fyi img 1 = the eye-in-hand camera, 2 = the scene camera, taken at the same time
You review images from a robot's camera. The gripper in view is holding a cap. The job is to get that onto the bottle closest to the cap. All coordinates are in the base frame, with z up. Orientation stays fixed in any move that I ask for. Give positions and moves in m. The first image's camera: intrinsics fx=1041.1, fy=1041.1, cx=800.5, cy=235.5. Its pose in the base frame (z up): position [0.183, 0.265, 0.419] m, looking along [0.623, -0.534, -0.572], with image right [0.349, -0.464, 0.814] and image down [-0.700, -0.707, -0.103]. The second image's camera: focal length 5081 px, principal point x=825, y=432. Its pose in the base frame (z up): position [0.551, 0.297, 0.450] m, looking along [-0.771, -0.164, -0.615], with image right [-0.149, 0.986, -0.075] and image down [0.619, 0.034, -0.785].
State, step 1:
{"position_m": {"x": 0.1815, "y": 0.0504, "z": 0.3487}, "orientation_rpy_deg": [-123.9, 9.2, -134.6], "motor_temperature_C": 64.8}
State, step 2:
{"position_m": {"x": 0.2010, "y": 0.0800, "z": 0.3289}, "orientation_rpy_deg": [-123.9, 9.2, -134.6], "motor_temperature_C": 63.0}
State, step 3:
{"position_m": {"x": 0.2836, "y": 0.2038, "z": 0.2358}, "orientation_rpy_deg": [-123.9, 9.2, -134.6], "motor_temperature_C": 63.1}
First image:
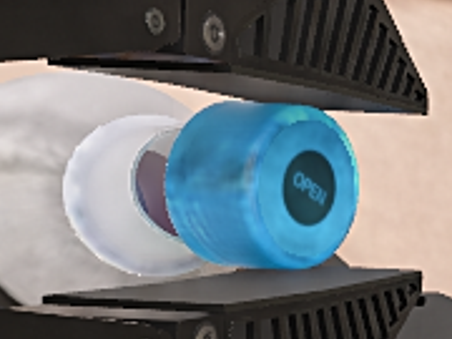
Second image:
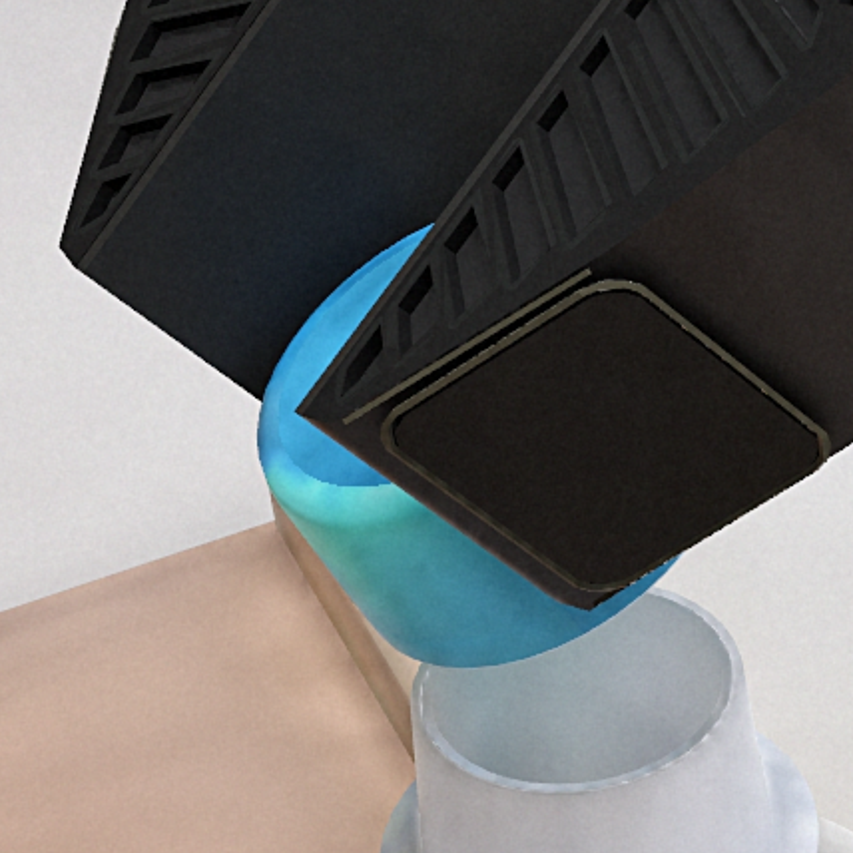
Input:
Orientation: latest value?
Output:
[-123.9, 9.2, -134.6]
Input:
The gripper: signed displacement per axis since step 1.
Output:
{"x": 0.1021, "y": 0.1534, "z": -0.1129}
